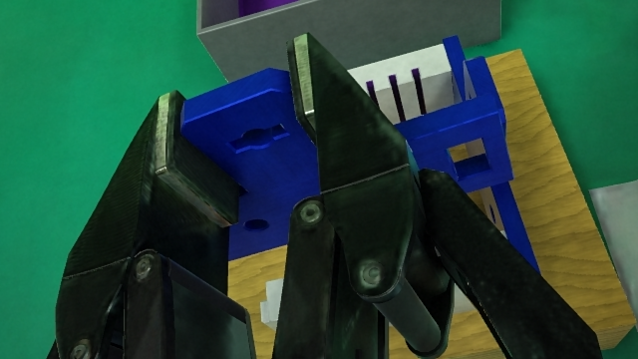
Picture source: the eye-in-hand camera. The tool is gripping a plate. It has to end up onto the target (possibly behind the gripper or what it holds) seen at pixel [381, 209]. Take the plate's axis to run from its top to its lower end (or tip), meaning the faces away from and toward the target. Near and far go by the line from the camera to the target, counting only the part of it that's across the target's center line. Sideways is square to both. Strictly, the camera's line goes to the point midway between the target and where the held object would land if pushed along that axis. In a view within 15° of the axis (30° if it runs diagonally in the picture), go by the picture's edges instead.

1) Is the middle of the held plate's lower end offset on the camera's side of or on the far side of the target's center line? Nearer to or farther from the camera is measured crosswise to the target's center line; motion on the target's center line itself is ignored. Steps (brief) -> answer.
Lower end at [342, 220], target at [381, 209]
Gap along the axis ≈ 56.7 mm
Pushed straight on, it lands at [376, 279]
Its miss has a component of 60.7 px towards the camera
Scale that way ≈ 2.33 px/mm
Offset = 60.7 / 2.33 = 26.1 mm
=> camera's side

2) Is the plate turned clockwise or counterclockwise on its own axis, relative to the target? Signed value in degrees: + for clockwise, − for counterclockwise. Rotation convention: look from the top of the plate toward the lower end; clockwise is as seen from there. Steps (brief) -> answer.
Across its lower end, its midline runs from [199, 261] to [511, 170]
Matched to the target, that would run from [199, 263] to [511, 169]
So it's rolled about 1° clockwise
=> 1

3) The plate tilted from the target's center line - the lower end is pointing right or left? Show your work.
Lower end at [342, 220]
50 mm back along its center line: [263, 135]
If it were straight, that would be at [290, 129]
The difference has a component of 27.1 px left
At about 4.46 px/mm, that's 27.1 / 4.46 = 6.1 mm
Its top leans asin(6.1 / 50) = 7° that way, so its lower end points right
=> right

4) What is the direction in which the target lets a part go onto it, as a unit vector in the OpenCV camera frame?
[0.27, 0.47, 0.84]

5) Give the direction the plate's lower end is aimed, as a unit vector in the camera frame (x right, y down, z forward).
[0.39, 0.44, 0.81]

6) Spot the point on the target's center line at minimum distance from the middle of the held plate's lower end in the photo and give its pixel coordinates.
[351, 136]
